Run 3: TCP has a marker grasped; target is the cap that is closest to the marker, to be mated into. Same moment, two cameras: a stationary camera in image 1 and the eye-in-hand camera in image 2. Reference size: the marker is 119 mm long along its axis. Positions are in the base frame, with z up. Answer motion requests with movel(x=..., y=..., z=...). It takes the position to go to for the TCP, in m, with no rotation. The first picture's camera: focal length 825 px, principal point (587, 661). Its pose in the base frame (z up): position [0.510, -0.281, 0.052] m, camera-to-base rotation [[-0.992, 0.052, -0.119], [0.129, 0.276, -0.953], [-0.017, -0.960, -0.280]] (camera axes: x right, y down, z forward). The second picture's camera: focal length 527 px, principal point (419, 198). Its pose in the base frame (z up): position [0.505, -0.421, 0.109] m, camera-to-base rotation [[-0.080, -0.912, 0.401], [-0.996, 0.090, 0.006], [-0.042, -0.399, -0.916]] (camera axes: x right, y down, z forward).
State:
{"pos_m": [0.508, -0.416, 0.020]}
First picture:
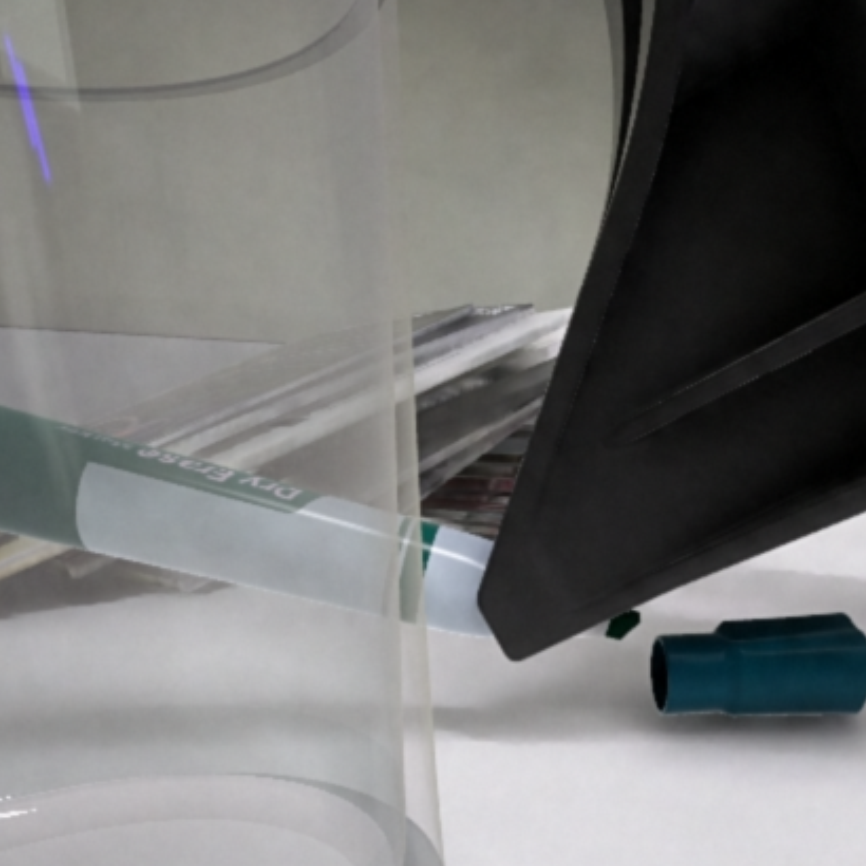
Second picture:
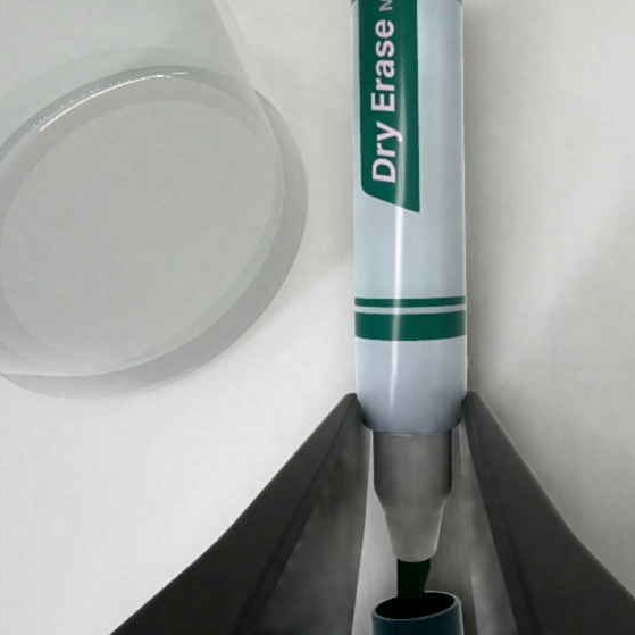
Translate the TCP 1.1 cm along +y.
movel(x=0.508, y=-0.405, z=0.020)
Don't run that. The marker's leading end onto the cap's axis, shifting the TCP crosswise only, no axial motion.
movel(x=0.508, y=-0.416, z=0.011)
